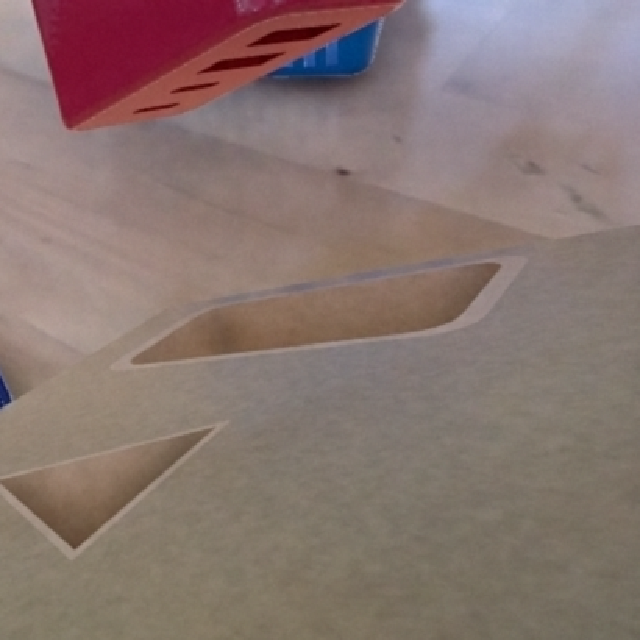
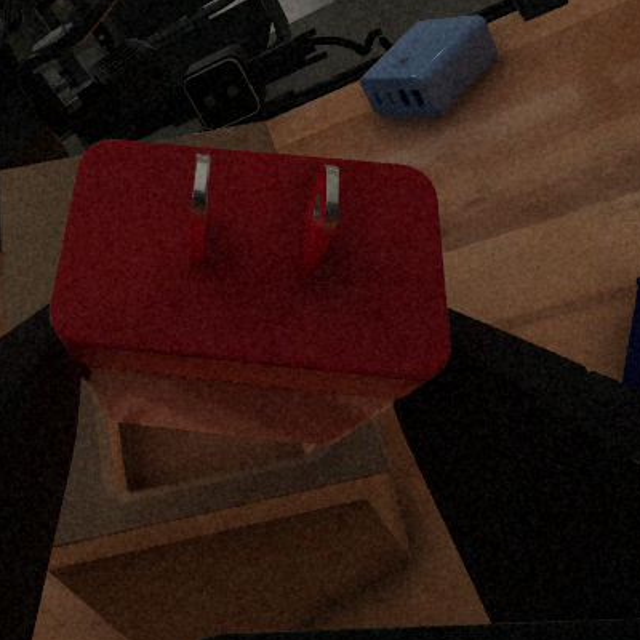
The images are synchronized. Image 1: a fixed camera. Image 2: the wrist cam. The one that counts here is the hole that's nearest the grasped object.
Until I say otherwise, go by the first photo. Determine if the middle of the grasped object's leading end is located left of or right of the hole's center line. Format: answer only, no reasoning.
left
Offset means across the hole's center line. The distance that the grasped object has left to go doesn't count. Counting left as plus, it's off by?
2.8 mm
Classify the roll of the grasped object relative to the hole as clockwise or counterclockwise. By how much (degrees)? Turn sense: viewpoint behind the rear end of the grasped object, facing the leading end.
17.3 deg clockwise
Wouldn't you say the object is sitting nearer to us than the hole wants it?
No
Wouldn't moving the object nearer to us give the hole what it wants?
Yes
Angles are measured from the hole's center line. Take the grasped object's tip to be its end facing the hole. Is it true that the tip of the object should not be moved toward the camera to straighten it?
Yes
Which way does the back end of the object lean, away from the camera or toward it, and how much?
Away from the camera, 6.9 degrees.
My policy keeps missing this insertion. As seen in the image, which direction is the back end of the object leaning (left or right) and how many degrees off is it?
Right, 1.6 degrees
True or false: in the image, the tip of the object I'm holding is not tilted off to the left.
False
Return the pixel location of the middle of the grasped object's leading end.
(217, 76)
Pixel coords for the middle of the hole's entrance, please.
(302, 315)
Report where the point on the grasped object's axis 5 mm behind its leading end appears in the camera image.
(209, 39)
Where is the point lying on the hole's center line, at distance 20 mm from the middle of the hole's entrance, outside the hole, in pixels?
(266, 177)
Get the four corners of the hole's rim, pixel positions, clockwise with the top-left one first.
(117, 367), (209, 308), (509, 258), (450, 328)
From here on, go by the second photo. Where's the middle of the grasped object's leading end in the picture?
(225, 359)
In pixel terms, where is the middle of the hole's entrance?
(207, 408)
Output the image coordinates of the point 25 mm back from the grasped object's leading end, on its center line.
(234, 321)
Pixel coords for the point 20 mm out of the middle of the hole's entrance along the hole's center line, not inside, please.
(204, 380)
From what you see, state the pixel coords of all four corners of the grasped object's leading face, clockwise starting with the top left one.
(118, 280), (344, 302), (346, 448), (96, 420)
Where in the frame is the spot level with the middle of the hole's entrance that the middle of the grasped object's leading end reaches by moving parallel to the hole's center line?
(225, 412)
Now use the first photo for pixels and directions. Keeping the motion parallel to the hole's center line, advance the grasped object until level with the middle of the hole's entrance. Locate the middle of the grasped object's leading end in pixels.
(281, 315)
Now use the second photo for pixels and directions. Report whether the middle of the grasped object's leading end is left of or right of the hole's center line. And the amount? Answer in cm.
0.42 cm right
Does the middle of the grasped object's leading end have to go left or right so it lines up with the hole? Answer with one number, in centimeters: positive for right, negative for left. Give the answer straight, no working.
-0.42
